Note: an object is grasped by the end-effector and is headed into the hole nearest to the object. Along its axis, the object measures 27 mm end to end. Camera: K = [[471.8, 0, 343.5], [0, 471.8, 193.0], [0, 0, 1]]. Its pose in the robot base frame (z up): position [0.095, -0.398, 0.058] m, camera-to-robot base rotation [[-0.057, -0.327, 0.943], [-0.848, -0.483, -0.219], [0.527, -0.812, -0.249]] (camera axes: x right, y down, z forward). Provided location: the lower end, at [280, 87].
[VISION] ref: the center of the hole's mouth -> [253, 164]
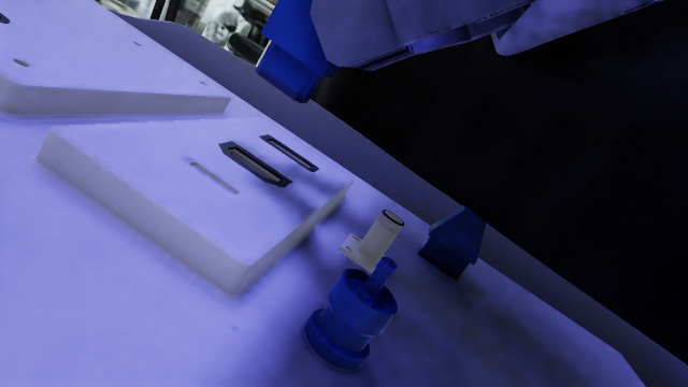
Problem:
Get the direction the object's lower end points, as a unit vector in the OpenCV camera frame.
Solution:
[-0.54, 0.78, 0.32]

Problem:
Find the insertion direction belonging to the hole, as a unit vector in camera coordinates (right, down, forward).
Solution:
[-0.53, 0.81, 0.25]

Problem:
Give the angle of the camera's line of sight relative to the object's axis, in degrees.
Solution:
78

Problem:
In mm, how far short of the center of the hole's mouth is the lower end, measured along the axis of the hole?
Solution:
24 mm

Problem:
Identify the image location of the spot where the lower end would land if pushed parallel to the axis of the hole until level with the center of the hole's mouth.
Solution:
[241, 156]

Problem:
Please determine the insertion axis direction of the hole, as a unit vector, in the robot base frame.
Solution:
[0.00, 0.00, -1.00]

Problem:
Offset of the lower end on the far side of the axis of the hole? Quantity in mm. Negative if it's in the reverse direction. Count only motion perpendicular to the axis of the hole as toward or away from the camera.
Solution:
1

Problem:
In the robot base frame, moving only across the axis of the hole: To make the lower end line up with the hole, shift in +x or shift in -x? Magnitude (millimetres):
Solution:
1 mm -x

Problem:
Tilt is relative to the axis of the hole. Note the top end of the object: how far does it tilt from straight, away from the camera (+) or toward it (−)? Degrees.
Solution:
-5°

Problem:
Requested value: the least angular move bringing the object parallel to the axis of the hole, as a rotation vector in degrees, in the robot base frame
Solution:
[0, 5, 0]

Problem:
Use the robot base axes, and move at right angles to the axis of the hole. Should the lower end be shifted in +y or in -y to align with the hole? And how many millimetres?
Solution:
4 mm -y
